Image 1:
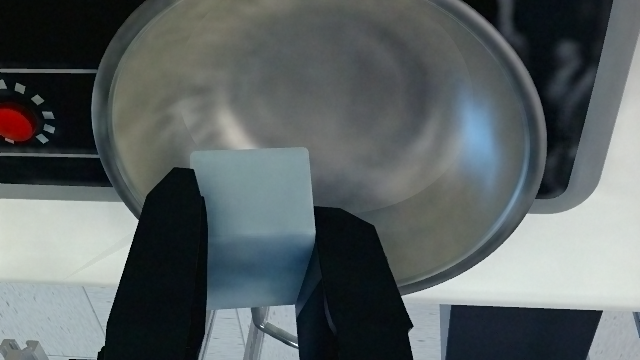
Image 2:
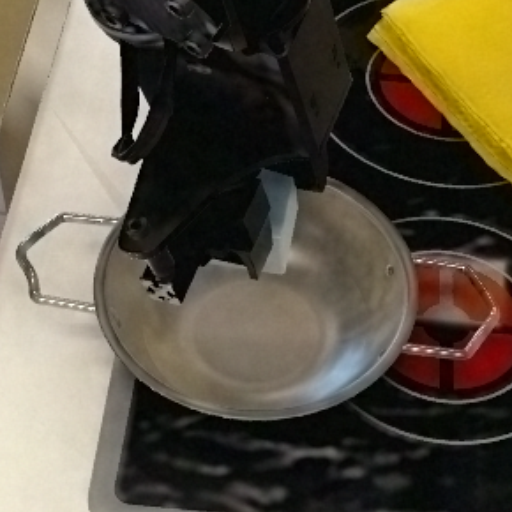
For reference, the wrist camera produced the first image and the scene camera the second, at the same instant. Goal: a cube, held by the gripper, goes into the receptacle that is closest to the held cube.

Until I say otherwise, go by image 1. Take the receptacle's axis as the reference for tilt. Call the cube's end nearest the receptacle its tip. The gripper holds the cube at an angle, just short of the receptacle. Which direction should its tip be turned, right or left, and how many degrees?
Right, 12 degrees
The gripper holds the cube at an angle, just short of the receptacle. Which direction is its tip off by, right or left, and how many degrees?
Left, 12 degrees
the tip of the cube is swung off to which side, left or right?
left
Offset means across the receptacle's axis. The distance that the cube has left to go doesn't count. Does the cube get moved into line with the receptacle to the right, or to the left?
right
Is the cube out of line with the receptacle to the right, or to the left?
left
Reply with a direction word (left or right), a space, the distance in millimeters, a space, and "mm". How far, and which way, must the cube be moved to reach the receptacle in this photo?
right 12.2 mm
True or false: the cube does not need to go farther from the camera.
True
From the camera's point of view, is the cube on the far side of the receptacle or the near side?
The far side
